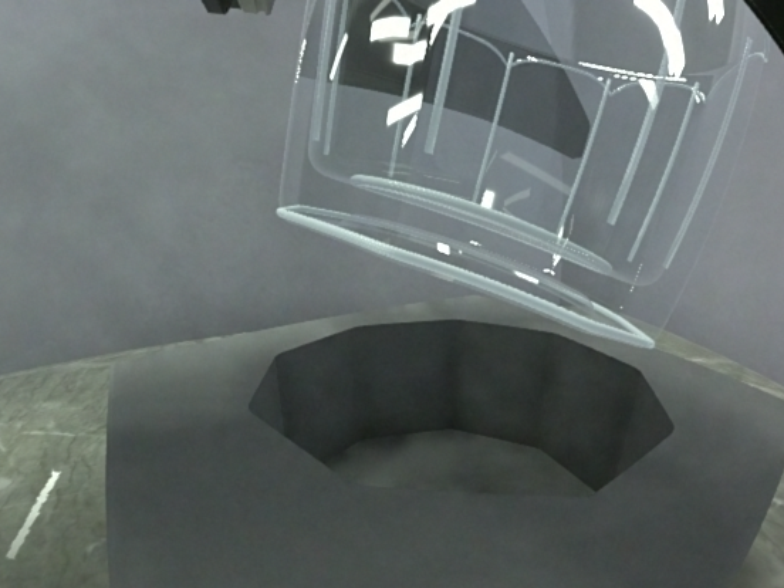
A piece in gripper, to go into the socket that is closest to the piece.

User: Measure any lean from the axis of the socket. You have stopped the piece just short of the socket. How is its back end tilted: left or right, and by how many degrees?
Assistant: Right, 18°
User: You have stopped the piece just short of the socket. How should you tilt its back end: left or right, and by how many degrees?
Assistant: Left, 18°
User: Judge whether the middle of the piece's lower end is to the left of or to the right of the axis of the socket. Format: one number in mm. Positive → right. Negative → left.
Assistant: 0
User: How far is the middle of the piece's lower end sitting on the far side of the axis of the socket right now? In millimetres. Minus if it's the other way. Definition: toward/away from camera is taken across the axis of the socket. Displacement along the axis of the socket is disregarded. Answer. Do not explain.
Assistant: +1
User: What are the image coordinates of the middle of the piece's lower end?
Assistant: (468, 266)
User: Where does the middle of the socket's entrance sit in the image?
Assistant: (463, 370)
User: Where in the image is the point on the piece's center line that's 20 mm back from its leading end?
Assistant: (502, 152)
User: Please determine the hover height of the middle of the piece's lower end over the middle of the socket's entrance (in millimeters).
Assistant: 18
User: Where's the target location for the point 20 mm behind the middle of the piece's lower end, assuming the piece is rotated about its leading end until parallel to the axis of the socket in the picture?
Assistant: (464, 145)
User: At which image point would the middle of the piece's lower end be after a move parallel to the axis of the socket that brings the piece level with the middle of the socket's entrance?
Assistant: (465, 369)
